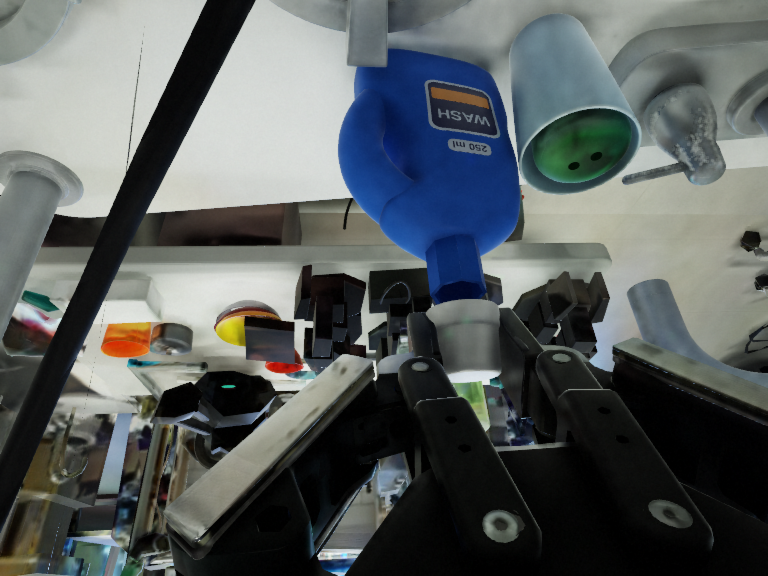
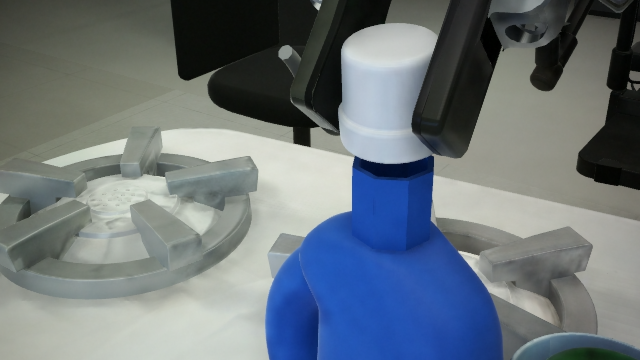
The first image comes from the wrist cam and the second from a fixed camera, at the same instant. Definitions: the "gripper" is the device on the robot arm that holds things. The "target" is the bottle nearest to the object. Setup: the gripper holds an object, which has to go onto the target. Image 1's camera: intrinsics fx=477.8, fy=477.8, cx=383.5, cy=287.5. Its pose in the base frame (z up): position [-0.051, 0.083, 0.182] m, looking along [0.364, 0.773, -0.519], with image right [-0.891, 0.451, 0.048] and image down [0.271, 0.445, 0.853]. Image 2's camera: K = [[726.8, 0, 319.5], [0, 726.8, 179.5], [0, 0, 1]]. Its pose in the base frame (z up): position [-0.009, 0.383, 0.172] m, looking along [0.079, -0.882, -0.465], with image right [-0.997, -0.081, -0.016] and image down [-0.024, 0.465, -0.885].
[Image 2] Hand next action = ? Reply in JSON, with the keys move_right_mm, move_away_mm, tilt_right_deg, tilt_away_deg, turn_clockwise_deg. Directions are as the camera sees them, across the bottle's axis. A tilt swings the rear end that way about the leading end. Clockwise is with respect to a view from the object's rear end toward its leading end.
{"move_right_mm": -0.1, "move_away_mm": -0.1, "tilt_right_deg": 4, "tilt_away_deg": 9, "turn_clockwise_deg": 0}
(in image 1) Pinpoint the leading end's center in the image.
[461, 311]
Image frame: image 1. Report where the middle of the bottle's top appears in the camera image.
[458, 293]
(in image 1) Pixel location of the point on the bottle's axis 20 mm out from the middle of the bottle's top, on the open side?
[466, 344]
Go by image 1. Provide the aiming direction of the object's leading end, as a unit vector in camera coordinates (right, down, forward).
[-0.05, -0.93, 0.37]
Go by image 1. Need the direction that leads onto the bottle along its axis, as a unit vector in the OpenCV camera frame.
[-0.05, -0.85, 0.52]
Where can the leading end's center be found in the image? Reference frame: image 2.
[395, 133]
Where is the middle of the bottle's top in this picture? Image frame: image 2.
[393, 161]
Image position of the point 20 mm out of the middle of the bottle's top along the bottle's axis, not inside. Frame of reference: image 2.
[396, 81]
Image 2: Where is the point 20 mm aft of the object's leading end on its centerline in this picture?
[391, 54]
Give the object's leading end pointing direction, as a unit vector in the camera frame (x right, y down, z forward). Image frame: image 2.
[0.10, 0.81, 0.58]
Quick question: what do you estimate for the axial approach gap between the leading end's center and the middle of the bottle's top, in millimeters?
7.3 mm
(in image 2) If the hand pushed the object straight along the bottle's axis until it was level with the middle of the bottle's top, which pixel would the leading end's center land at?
[394, 161]
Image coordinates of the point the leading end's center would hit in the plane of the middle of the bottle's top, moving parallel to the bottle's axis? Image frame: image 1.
[458, 293]
